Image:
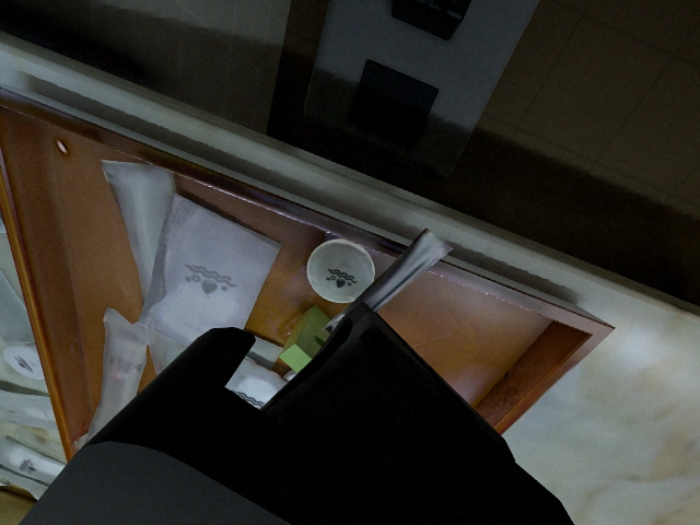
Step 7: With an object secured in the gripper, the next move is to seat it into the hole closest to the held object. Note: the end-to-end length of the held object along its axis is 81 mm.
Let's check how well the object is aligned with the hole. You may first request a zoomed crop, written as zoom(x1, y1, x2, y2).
zoom(240, 220, 420, 400)
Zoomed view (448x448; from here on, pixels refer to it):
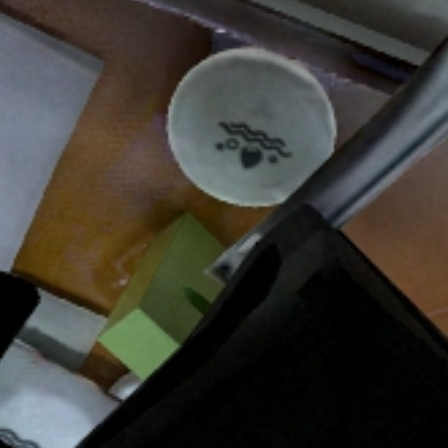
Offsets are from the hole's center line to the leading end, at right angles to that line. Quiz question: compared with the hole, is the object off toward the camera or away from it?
Toward it
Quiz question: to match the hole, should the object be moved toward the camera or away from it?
Away from it
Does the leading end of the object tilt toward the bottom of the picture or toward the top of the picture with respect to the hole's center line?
Down
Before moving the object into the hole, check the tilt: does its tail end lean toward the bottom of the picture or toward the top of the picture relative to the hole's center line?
Up
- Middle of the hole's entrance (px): (204,306)
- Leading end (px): (230,291)
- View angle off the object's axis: 54 degrees
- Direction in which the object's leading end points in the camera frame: [-0.65, 0.68, 0.34]
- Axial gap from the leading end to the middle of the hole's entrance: 12.2 mm
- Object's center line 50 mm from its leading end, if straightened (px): (400,170)
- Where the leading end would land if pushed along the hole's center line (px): (195,317)
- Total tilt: 6 degrees
